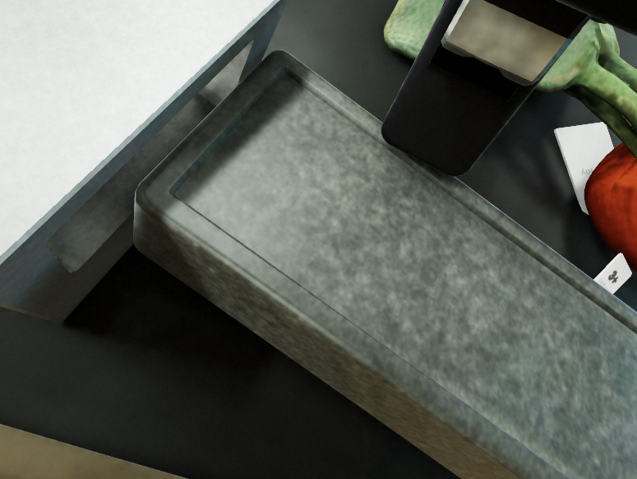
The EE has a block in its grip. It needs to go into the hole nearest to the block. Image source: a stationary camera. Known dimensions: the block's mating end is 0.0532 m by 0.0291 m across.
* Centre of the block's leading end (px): (203, 142)
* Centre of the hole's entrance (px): (162, 158)
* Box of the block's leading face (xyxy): [128, 43, 276, 244]
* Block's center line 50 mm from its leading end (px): (373, 265)
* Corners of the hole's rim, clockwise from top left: (43, 243), (255, 37), (226, 113), (72, 275)
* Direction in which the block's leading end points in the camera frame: [-0.81, -0.58, -0.04]
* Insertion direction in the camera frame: [-0.78, -0.61, -0.08]
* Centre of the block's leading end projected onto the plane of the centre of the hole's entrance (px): (195, 136)
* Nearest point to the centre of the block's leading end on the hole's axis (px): (171, 165)
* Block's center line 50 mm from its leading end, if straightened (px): (366, 270)
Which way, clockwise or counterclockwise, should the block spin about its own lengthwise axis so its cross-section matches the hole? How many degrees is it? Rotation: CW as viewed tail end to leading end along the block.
Counterclockwise, 5 deg
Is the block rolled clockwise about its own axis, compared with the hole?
Yes
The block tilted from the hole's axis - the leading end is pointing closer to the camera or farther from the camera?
Farther
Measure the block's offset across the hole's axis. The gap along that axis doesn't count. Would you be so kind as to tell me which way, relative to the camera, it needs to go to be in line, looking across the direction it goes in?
Toward the camera
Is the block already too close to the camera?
No
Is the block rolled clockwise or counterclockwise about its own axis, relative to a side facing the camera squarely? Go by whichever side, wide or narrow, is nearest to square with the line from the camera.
Clockwise
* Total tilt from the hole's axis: 3 deg
